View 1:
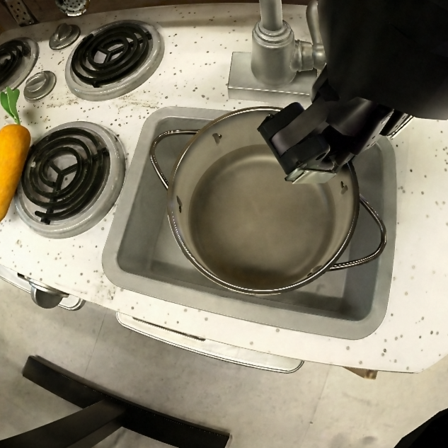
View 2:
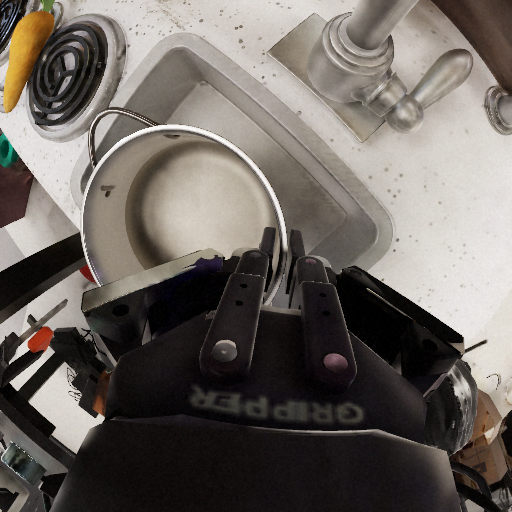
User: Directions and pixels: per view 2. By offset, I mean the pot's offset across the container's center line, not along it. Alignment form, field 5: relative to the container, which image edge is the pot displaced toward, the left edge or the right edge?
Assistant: Left edge

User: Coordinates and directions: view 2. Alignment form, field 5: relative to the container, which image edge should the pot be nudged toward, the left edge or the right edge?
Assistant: Right edge

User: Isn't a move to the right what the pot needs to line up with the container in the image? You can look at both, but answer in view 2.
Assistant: Yes

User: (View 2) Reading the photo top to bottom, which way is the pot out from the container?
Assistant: Toward the bottom
